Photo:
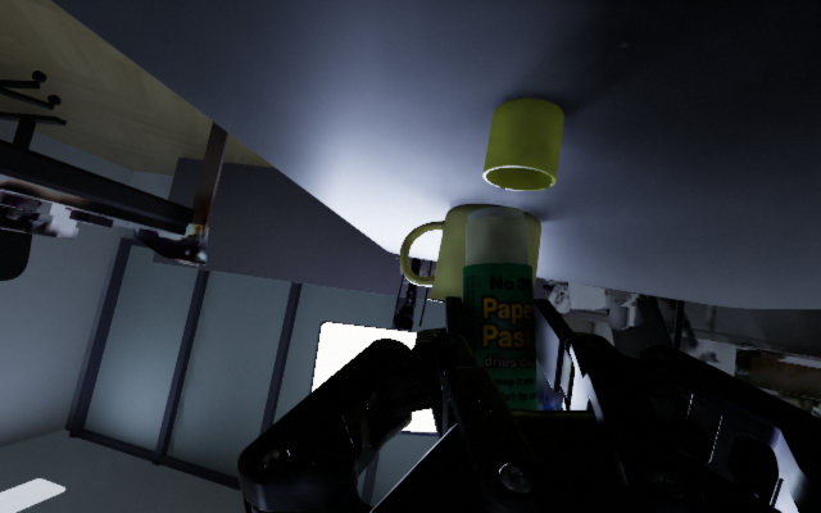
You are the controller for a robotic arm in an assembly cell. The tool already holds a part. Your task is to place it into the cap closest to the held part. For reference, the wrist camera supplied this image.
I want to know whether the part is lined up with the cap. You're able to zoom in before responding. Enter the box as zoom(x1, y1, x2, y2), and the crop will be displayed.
zoom(340, 20, 720, 400)
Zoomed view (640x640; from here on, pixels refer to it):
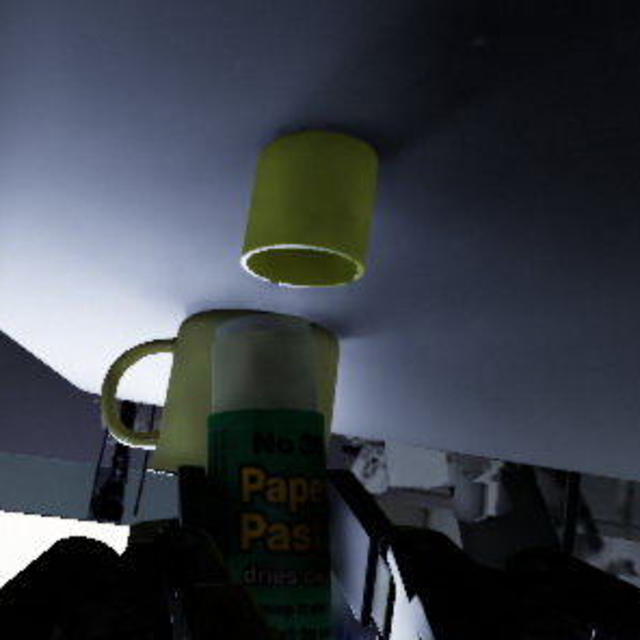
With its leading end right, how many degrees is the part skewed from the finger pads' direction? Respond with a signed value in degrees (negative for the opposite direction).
0
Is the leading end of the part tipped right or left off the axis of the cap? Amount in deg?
Left, 10°
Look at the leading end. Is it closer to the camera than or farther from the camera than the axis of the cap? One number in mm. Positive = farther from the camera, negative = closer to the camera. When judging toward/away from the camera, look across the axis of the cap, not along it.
9
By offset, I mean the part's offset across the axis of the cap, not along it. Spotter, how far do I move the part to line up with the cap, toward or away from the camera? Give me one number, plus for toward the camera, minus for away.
+9 mm
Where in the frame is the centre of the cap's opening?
[300, 268]
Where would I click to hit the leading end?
[262, 326]
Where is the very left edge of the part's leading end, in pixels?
[215, 328]
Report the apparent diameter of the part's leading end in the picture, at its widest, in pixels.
95 px
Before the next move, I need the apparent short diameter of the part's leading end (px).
26 px
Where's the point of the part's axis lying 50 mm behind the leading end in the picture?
[266, 516]
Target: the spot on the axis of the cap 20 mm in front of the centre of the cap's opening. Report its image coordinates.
[289, 344]
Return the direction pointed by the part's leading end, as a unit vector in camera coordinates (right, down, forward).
[0.02, -0.98, 0.18]
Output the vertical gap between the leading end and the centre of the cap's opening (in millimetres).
14 mm
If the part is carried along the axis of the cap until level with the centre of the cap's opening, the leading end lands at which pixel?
[270, 276]
